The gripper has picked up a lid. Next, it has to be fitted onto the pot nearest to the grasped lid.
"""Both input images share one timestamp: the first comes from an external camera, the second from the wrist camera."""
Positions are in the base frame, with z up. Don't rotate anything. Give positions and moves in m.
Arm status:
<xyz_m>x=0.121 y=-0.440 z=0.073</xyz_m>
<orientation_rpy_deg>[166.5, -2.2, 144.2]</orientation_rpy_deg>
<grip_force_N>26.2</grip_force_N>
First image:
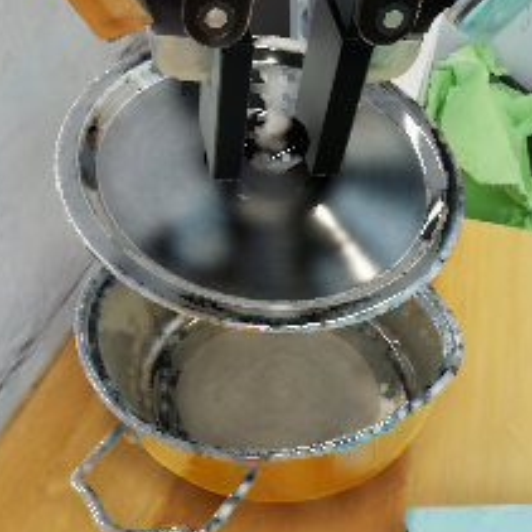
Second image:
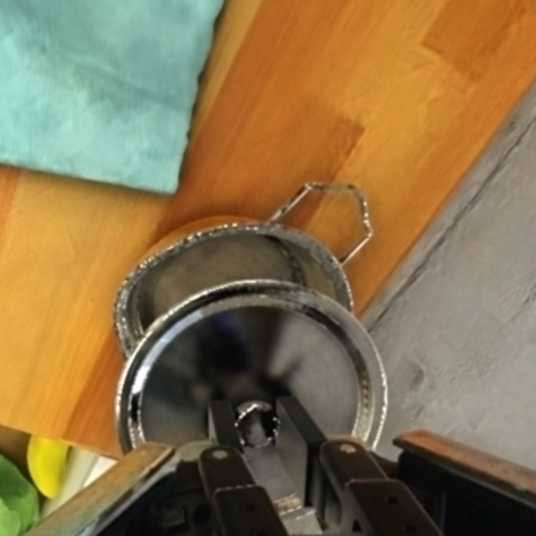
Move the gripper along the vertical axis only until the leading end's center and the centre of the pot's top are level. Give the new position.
x=0.121 y=-0.440 z=0.036
